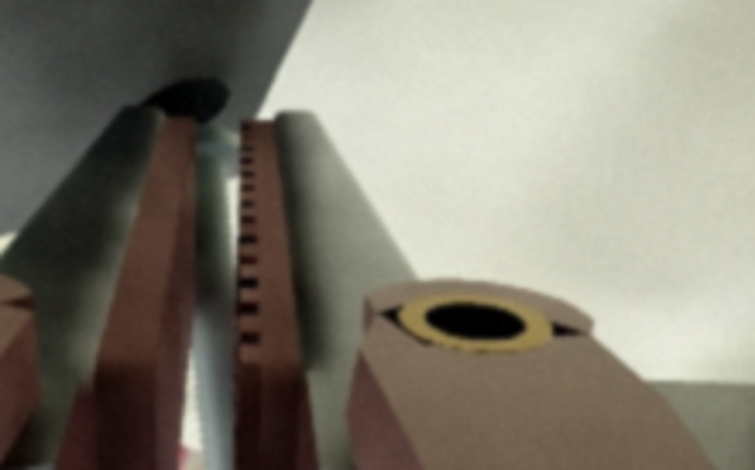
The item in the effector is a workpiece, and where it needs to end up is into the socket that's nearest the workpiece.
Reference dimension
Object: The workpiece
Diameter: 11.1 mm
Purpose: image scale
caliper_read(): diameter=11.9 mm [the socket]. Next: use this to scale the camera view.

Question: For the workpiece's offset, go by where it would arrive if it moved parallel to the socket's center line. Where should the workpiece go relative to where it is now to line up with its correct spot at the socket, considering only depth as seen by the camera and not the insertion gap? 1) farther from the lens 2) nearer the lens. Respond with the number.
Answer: 1
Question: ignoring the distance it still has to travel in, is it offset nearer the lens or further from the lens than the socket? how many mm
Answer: nearer the lens, 2 mm
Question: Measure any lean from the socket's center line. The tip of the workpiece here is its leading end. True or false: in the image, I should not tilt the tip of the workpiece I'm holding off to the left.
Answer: False
